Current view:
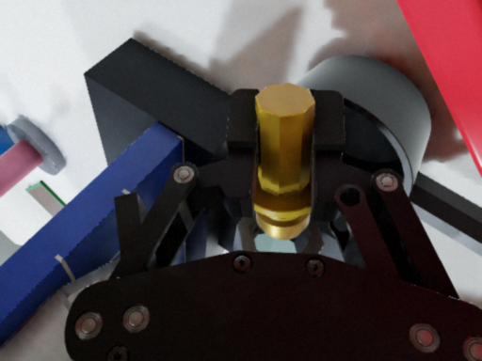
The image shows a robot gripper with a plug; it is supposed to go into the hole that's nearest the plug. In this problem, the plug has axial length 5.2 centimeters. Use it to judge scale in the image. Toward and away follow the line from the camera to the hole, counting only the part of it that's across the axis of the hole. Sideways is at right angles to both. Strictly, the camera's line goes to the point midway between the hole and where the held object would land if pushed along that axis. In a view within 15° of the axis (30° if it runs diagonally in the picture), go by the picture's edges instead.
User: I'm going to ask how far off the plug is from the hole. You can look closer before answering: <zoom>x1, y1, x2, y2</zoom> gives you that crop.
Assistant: <zoom>120, 50, 380, 310</zoom>
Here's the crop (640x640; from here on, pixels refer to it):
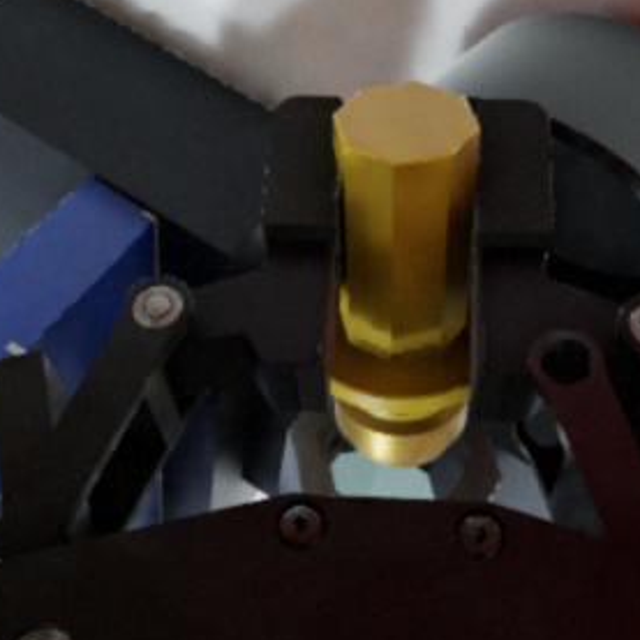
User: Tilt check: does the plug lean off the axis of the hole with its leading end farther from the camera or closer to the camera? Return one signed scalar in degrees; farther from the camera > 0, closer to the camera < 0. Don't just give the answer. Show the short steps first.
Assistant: Leading end at [400, 427]
50 mm back along its center line: [405, 134]
If it were straight, that would be at [482, 208]
The difference has a component of 54.8 px farther from the camera
At about 7.04 px/mm, that's 54.8 / 7.04 = 7.8 mm
Its tail end leans asin(7.8 / 50) = 9° that way, so its leading end points closer to the camera
Final answer: -9
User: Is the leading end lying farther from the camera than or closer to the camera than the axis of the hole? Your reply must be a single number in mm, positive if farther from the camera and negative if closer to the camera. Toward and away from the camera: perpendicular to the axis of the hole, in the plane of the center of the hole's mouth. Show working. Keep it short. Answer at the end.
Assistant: Leading end at [400, 427], hole at [396, 452]
Gap along the axis ≈ 3.6 mm
Pushed straight in, it lands at [395, 439]
Its miss has a component of 12.0 px farther from the camera
Scale that way ≈ 6.16 px/mm
Offset = 12.0 / 6.16 = 1.9 mm
Final answer: 1.9
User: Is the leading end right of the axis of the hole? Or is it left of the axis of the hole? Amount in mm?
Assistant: Left, 0.7 mm
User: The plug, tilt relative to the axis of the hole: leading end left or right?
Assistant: Right
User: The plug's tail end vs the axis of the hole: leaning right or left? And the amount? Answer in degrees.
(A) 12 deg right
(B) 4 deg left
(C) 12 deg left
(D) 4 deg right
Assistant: C
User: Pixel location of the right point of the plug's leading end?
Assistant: [455, 440]
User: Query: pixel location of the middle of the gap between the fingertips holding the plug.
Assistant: [408, 161]
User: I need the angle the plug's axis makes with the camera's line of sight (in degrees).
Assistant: 40 deg
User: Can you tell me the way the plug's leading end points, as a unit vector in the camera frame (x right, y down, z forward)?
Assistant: [0.05, 0.71, 0.70]
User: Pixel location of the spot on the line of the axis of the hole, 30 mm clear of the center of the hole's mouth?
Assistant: [437, 343]
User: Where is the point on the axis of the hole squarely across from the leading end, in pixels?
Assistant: [400, 440]
